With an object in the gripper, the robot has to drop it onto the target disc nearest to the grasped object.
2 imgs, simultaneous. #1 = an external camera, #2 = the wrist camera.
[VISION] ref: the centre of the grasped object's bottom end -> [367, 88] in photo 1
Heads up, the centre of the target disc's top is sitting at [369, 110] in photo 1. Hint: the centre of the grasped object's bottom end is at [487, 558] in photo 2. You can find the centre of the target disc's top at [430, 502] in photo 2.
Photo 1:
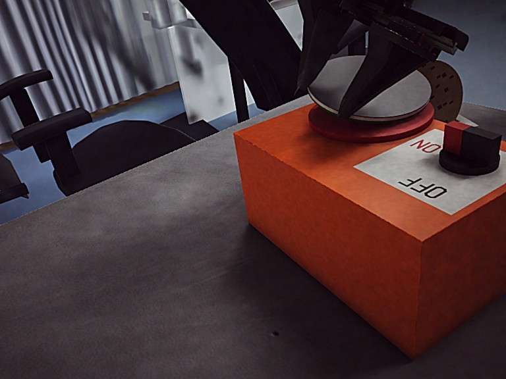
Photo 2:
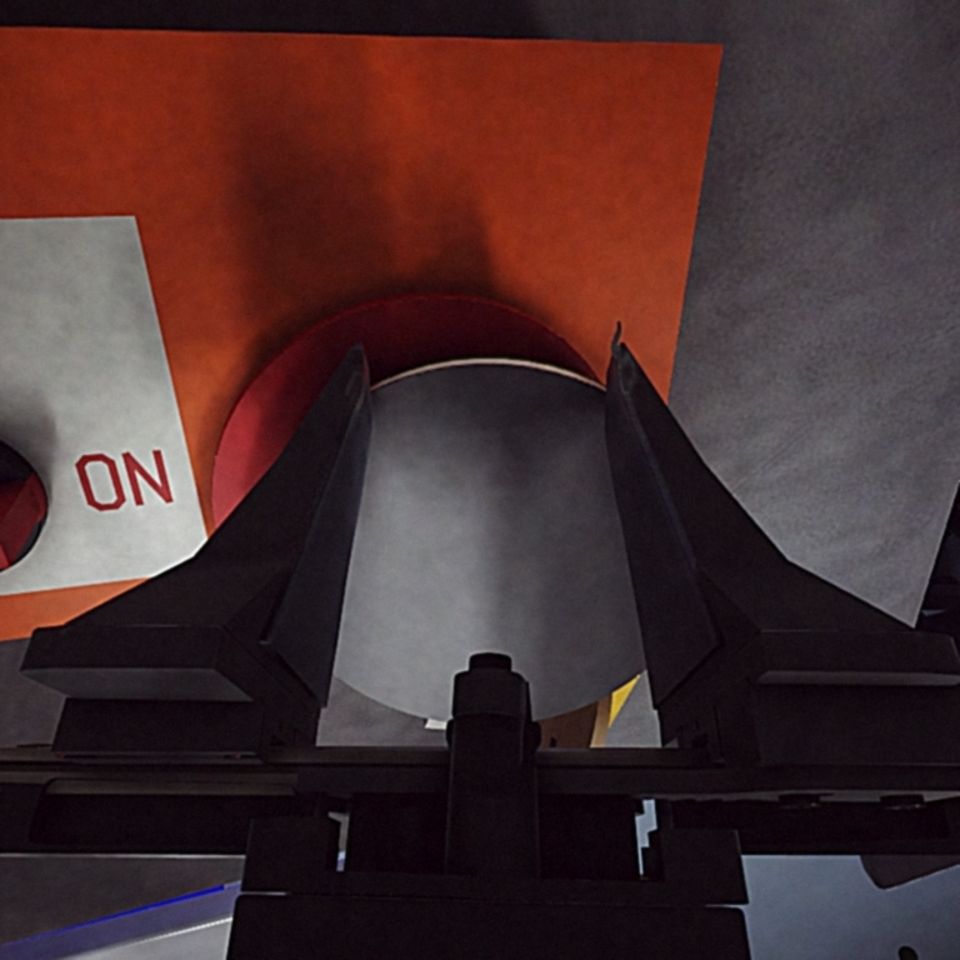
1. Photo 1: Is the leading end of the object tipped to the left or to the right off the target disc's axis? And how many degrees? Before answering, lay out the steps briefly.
Leading end at [367, 88]
10 mm back along its center line: [368, 79]
If it were straight, that would be at [367, 78]
The difference has a component of 1.7 px to the right
At about 1.12 px/mm, that's 1.7 / 1.12 = 1.5 mm
Its back end leans asin(1.5 / 10) = 9° that way, so its leading end points to the left
Answer: left, 9°

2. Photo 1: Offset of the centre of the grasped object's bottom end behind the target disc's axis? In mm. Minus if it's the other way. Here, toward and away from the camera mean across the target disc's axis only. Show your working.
Photo 1: leading end at [367, 88], target disc at [369, 110]
Photo 2: leading end at [487, 558], target disc at [430, 502]
Let g be the gap along the axis, d the offset away from photo 1's camera, and s the offset to the right in photo 1
s ≈ -1.5 mm
In photo 1 it looks 20.3 mm out along the axis: 0.92 g + 0.38 d = 20.3
In photo 2 it looks 9.7 mm across the axis (right is positive): 0.53 d - 0.85 s = 9.7
Solving: g = 15.5 mm, d = 15.9 mm
Answer: +15.9

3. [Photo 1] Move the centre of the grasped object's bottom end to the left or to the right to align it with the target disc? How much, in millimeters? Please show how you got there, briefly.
Leading end at [367, 88], target disc at [369, 110]
Gap along the axis ≈ 15.5 mm
Pushed straight on, it lands at [367, 104]
Its miss has a component of 1.7 px to the left
Scale that way ≈ 1.1 px/mm
Offset = 1.7 / 1.1 = 1.5 mm
Answer: right, 1.5 mm

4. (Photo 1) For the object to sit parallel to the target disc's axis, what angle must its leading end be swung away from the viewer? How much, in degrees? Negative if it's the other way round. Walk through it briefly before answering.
If it were straight, the object would be seen about 70° from end-on
It's seen about 60° from end-on
Its back end leans 70 - 60 = 10° toward the viewer, so its leading end points away from the viewer
Answer: -10
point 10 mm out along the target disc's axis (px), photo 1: [369, 100]
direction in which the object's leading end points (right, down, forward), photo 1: [0.02, 0.73, 0.68]
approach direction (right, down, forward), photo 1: [0.13, 0.85, 0.51]
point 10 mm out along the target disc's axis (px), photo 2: [436, 522]
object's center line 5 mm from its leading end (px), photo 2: [487, 570]
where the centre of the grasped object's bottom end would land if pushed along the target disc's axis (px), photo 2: [474, 527]

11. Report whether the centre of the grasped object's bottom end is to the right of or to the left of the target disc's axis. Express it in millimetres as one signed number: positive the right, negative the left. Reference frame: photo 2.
+9.1

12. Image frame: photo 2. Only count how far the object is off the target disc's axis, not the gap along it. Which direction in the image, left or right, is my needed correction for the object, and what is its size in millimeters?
Left, 9.1 mm
